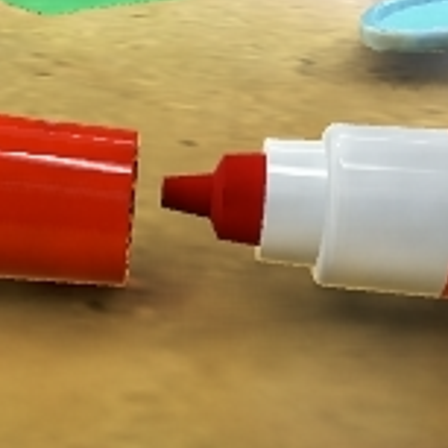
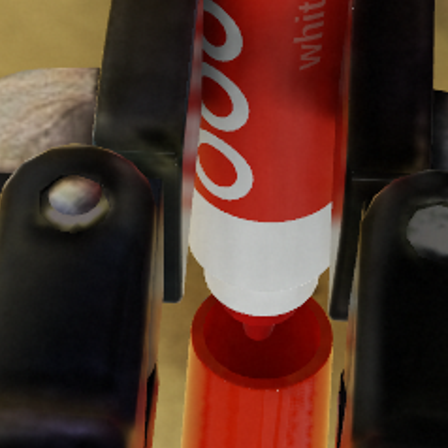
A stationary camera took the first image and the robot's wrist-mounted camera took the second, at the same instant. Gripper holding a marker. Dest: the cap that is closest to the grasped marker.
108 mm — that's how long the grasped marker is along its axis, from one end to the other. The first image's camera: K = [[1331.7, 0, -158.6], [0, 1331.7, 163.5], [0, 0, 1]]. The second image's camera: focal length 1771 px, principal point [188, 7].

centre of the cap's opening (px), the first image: [132, 208]
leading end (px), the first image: [161, 192]
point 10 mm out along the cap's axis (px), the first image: [230, 217]
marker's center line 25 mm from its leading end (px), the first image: [417, 211]
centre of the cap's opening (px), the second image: [261, 331]
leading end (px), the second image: [258, 329]
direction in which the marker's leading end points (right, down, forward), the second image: [-0.01, 0.76, 0.66]
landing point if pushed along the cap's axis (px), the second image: [257, 345]
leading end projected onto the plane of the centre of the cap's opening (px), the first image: [134, 189]

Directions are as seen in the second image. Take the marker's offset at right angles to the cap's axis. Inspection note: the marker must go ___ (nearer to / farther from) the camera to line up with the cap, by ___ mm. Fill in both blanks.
Farther from, 2 mm

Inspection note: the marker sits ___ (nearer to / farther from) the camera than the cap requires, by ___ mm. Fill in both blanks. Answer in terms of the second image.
Nearer to, 2 mm

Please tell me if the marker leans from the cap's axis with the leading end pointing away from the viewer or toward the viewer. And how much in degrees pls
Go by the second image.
away, 1 degree

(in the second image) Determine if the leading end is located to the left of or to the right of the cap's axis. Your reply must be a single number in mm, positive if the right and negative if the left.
0

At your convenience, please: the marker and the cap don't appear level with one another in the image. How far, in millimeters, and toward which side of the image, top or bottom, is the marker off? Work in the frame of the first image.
Toward the top, 2 mm

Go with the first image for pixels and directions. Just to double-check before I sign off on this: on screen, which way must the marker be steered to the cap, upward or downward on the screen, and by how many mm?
Downward, 2 mm

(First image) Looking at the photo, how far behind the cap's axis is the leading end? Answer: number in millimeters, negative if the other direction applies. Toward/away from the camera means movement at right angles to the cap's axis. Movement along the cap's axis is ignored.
0

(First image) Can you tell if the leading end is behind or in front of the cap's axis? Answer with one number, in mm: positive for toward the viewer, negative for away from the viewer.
0
